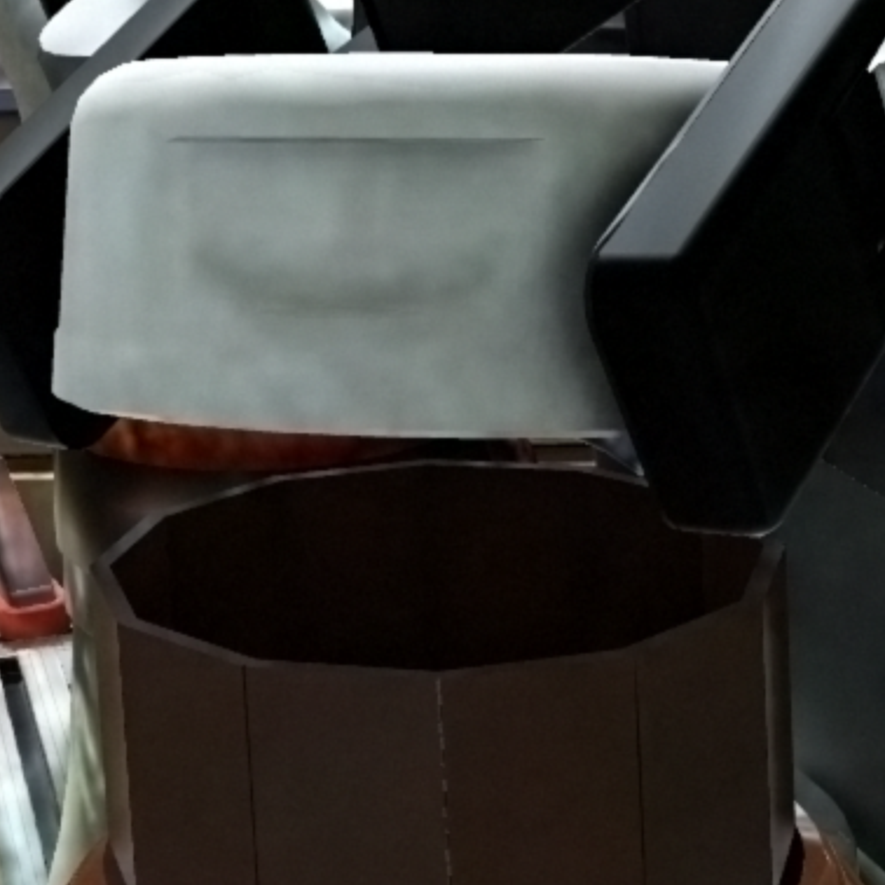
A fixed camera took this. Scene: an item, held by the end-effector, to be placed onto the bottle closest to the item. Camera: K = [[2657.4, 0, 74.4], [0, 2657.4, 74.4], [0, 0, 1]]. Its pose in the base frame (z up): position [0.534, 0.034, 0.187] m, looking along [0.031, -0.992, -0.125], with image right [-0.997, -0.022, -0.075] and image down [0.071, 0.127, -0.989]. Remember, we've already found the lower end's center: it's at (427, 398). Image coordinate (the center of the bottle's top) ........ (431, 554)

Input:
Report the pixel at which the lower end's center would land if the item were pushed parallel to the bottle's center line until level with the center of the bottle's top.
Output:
(434, 518)

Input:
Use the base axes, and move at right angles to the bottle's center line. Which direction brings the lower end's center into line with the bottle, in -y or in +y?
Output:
+y

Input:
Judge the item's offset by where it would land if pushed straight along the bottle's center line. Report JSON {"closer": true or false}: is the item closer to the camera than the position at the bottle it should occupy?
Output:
{"closer": false}

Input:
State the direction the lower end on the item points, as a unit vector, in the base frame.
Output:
[0.08, 0.16, -0.98]

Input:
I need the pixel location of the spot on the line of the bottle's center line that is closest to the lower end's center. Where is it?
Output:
(424, 429)

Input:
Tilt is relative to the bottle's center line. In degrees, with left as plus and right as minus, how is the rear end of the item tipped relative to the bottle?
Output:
-3°

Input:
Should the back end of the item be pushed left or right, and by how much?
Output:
Left, 3°

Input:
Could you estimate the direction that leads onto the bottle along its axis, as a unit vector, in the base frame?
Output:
[0.00, 0.00, -1.00]

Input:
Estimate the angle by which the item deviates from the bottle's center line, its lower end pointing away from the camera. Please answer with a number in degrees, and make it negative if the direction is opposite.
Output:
-9

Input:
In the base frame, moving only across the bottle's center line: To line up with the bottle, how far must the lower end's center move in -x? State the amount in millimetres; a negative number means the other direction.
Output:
-1.1

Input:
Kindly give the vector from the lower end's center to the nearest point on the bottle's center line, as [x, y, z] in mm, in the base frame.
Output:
[1.1, 8.3, 0.0]

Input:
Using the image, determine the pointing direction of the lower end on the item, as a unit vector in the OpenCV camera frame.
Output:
[-0.01, 1.00, -0.03]

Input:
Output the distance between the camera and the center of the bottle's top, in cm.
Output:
18.9 cm

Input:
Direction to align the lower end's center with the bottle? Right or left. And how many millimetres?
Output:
left, 0.3 mm
